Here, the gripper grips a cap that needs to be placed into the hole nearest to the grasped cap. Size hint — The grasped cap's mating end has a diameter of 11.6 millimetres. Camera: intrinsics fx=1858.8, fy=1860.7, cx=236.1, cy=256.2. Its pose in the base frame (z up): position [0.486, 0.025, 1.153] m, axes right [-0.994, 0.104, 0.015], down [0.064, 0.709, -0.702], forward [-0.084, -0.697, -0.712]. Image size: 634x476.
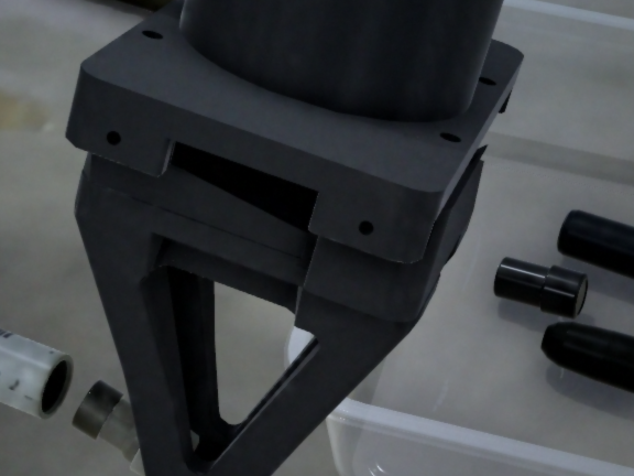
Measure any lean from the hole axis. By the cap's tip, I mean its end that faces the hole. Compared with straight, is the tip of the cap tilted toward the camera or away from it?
The tip is tilted 14° toward the camera.
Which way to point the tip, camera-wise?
Away from the camera.
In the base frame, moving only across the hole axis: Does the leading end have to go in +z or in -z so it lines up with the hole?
+z
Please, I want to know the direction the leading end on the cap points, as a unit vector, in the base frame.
[0.81, -0.52, 0.28]
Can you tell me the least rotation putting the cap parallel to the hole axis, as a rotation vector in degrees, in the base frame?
[9, 14, 0]
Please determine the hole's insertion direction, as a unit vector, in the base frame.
[0.84, -0.53, 0.00]
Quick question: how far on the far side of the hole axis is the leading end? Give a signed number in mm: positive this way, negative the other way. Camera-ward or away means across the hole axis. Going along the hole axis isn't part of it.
3.1
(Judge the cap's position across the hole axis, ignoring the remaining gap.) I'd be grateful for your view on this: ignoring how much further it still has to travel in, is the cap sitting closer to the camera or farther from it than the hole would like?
farther
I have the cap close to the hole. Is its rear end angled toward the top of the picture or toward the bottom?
Bottom
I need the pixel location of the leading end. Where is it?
(85, 402)
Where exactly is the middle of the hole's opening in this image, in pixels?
(56, 387)
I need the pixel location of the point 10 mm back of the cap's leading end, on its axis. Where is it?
(125, 427)
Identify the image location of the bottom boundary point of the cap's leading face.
(70, 425)
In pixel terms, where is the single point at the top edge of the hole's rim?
(67, 360)
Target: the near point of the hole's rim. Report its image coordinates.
(46, 383)
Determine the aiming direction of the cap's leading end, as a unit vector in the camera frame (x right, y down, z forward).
[-0.85, -0.51, 0.09]
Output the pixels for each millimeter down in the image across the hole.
4.8
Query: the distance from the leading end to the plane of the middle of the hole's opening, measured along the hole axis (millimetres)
6.0 mm
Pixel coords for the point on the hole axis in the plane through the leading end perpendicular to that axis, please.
(81, 397)
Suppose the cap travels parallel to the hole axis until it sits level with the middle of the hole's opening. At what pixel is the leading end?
(60, 392)
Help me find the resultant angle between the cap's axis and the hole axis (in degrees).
17°
